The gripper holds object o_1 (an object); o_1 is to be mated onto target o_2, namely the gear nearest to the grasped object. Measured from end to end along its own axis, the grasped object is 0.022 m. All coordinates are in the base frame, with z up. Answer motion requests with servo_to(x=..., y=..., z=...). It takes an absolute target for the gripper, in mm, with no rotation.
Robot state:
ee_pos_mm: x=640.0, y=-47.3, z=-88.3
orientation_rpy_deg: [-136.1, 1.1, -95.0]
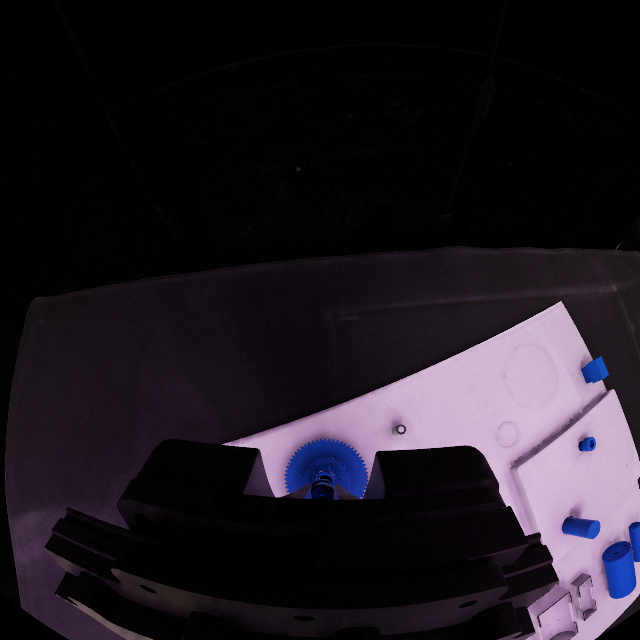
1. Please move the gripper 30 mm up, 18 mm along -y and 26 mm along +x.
servo_to(x=666.0, y=-65.3, z=-58.3)
